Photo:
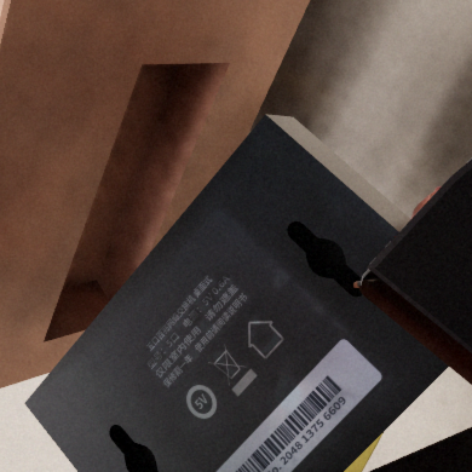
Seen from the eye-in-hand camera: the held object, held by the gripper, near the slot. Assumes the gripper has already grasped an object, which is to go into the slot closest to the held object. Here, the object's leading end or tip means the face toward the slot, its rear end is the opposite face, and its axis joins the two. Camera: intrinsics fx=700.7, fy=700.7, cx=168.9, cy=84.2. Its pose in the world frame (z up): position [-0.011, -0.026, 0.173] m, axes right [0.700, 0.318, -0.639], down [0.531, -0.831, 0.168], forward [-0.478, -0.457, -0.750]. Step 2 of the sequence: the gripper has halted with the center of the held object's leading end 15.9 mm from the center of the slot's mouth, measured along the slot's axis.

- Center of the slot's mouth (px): [130, 212]
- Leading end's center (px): [160, 258]
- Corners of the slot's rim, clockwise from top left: [142, 64], [230, 62], [121, 319], [43, 342]
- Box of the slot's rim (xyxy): [43, 62, 230, 342]
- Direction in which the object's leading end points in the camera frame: [-0.69, -0.64, 0.34]
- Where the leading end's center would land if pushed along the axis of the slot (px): [125, 209]
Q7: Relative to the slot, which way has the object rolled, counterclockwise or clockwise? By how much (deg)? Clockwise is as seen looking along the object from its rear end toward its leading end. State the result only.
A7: 22.0° clockwise
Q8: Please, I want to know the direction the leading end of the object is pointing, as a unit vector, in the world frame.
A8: [-0.99, 0.15, 0.08]
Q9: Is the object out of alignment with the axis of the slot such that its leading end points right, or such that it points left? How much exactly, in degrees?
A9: 7.5° left
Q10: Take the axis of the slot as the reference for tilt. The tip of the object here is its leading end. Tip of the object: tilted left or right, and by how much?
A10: Left by 7.5°
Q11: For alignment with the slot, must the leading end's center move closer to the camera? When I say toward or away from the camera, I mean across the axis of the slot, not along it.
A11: No
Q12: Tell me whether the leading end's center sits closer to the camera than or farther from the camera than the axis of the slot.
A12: Closer
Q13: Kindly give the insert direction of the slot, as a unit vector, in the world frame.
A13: [-0.97, 0.00, -0.24]
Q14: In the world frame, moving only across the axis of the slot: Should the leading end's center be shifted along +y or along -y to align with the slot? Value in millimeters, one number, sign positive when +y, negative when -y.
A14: -1
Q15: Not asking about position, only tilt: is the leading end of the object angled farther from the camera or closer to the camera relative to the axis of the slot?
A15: Closer
